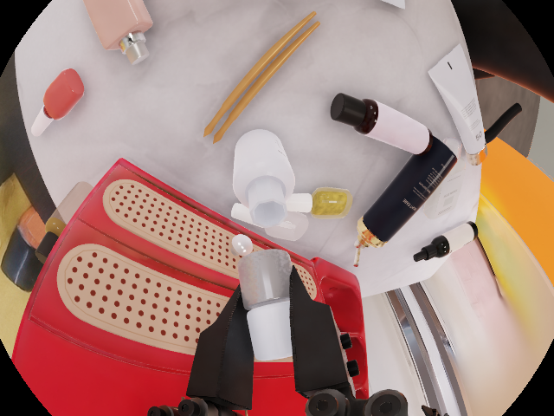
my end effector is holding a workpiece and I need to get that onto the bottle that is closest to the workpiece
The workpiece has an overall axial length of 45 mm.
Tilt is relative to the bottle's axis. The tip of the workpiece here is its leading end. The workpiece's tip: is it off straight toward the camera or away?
Toward, by 15°.
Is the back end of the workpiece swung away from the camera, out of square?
Yes
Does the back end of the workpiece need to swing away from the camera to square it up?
No
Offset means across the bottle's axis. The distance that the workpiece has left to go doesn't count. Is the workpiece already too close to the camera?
No
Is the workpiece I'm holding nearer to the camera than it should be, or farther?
It's farther than it should be.
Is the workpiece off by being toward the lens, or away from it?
Away from the lens, 9.0 mm.
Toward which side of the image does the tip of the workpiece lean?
Left
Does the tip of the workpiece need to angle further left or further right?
Further right
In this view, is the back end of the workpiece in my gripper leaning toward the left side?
No
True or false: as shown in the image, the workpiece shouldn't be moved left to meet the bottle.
True
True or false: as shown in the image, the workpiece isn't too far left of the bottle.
False
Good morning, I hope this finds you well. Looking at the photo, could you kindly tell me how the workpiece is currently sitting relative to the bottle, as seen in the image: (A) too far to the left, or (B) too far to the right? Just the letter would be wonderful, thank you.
A
